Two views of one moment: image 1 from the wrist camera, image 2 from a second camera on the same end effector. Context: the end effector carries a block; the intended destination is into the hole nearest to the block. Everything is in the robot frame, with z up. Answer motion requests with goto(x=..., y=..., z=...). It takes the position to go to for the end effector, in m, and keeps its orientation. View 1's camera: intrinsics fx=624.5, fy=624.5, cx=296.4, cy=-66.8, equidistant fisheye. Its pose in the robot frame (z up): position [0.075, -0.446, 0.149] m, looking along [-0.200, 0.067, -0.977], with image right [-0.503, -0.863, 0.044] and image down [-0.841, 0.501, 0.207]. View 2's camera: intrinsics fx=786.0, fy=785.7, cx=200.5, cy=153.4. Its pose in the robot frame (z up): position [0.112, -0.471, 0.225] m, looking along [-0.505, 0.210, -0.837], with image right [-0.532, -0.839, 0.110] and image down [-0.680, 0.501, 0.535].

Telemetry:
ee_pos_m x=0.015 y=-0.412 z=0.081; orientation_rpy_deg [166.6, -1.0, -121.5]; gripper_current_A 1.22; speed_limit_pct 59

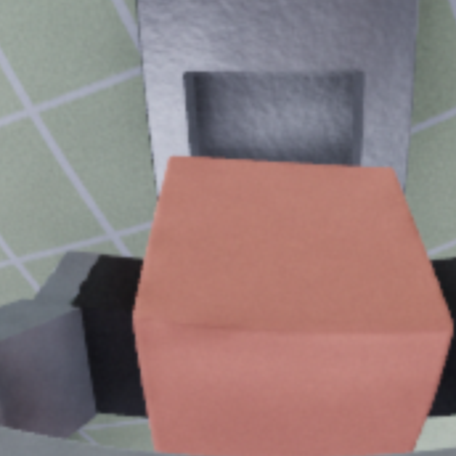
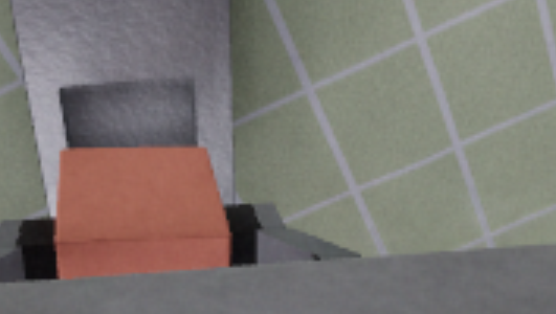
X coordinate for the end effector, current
0.015
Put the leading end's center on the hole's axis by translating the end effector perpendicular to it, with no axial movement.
goto(x=0.013, y=-0.411, z=0.081)
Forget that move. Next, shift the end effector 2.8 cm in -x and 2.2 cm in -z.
goto(x=-0.013, y=-0.412, z=0.059)
